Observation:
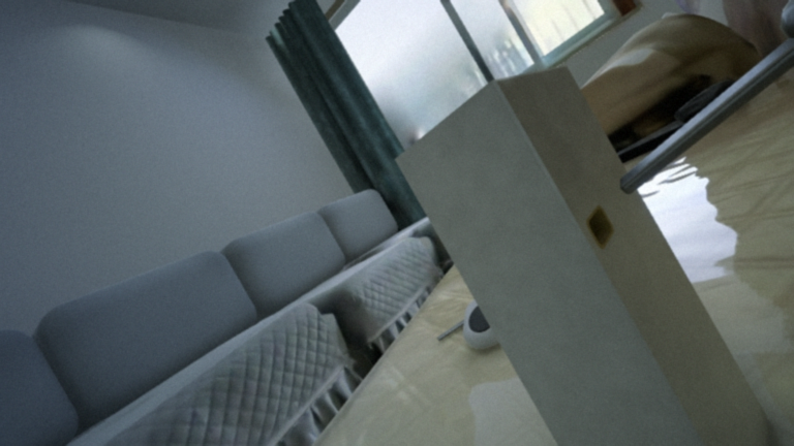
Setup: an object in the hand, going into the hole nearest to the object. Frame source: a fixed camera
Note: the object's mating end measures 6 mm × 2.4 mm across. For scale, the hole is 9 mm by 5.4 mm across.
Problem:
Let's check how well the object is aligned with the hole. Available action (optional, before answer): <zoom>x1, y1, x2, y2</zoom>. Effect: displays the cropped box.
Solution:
<zoom>414, 0, 794, 380</zoom>
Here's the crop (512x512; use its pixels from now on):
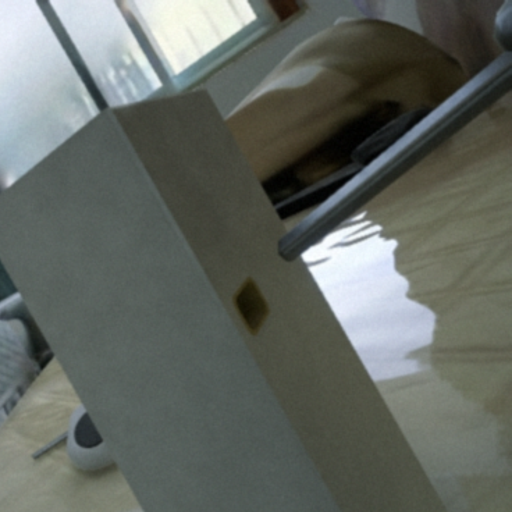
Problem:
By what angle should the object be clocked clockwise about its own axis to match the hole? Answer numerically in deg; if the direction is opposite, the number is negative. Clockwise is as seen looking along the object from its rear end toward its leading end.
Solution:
9
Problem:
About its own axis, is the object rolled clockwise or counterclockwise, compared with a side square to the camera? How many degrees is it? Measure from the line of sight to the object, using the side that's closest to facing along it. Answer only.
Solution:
counterclockwise, 15°
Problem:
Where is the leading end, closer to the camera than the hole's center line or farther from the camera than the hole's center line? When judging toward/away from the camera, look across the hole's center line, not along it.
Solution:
farther
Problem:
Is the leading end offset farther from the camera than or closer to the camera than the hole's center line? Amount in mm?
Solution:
farther, 3.8 mm
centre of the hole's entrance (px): x=251, y=305
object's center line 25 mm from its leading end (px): x=471, y=100
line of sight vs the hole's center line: 69°
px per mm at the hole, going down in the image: 6.9
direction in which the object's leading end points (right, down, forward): [-0.47, 0.64, 0.61]
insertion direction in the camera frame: [-0.58, 0.33, 0.75]
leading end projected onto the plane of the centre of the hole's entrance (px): x=245, y=267
